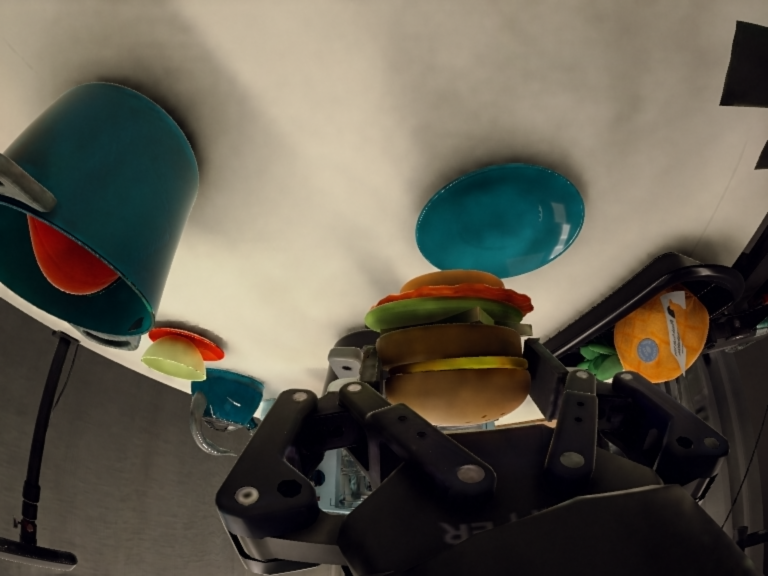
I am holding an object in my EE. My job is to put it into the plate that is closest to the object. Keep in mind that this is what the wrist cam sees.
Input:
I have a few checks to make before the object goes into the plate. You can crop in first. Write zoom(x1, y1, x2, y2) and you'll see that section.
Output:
zoom(260, 0, 690, 430)
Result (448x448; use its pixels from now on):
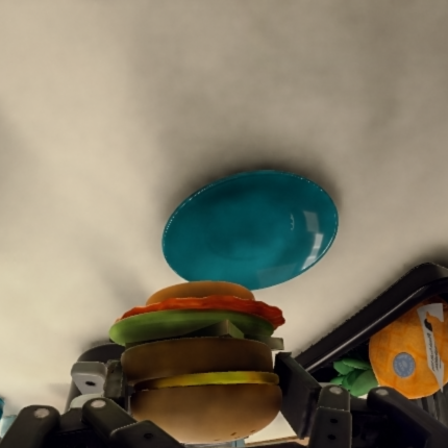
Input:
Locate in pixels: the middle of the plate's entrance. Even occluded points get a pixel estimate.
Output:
[252, 243]
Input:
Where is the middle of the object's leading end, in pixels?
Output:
[199, 298]
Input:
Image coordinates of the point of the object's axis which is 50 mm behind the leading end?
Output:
[205, 405]
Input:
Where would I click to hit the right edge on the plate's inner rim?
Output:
[333, 230]
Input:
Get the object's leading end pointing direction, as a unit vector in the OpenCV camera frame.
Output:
[0.00, -0.95, 0.32]
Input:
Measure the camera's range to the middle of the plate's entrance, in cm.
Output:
20.2 cm
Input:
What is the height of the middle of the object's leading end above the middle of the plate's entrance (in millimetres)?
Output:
35.3 mm
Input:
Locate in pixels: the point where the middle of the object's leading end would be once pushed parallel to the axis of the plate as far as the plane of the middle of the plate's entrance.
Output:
[193, 241]
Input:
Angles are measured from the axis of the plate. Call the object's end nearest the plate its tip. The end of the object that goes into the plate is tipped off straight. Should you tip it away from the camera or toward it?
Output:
away
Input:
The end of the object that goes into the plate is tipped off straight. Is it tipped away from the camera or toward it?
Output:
toward
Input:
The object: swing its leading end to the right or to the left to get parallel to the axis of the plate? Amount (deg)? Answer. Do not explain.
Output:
left, 3°
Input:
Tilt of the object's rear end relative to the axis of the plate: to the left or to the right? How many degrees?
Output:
left, 3°
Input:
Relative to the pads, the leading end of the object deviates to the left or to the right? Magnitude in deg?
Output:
right, 1°
